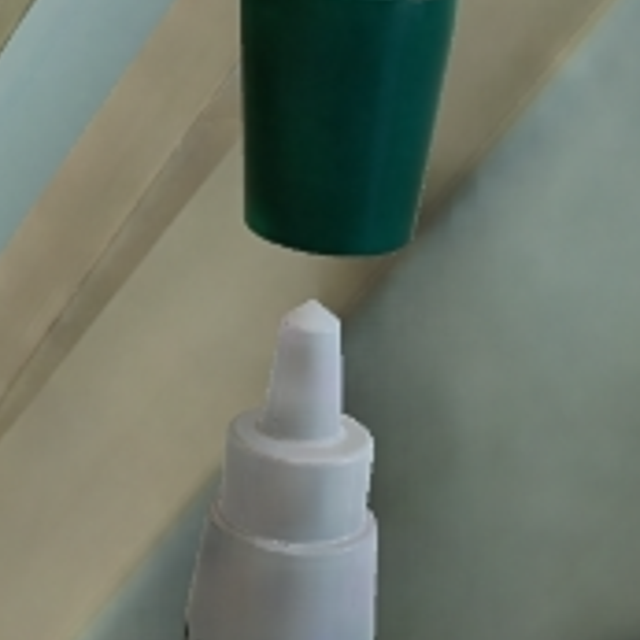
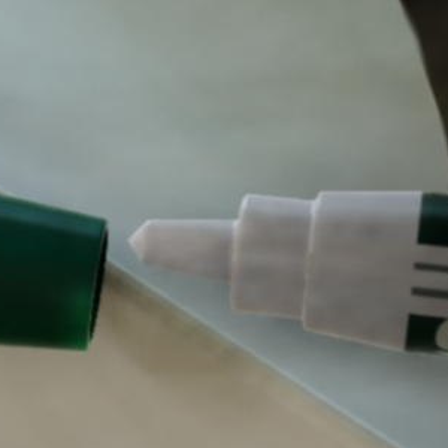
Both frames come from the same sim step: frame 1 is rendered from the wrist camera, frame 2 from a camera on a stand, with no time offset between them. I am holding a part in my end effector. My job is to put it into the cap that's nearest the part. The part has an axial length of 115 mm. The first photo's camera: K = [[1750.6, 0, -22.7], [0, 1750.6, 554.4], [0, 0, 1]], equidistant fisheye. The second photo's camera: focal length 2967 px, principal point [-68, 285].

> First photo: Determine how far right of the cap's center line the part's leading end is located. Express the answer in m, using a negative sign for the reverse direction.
-0.001
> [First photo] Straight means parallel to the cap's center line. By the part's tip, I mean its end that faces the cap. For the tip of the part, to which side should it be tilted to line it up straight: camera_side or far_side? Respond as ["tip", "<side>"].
["tip", "camera_side"]
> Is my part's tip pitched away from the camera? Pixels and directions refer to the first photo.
Yes.
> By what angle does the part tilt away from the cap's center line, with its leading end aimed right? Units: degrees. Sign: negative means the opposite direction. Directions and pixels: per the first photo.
-1
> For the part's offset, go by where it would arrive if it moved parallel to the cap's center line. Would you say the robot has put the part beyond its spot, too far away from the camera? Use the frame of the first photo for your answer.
No
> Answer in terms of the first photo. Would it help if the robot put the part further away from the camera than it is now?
Yes
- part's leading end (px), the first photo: [313, 298]
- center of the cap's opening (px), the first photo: [328, 228]
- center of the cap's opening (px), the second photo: [98, 285]
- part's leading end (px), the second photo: [127, 240]
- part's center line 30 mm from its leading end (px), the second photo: [403, 271]
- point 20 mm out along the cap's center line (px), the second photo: [275, 312]
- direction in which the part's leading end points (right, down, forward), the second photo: [-0.98, -0.11, 0.15]
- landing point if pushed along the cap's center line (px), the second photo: [101, 236]
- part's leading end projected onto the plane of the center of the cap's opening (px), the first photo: [316, 265]
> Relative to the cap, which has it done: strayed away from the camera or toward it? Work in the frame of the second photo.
toward
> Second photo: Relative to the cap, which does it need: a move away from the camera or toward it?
away
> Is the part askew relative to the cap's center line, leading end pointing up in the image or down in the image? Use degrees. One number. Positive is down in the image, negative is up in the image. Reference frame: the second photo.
+2
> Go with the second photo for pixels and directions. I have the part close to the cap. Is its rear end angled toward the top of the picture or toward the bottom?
Top
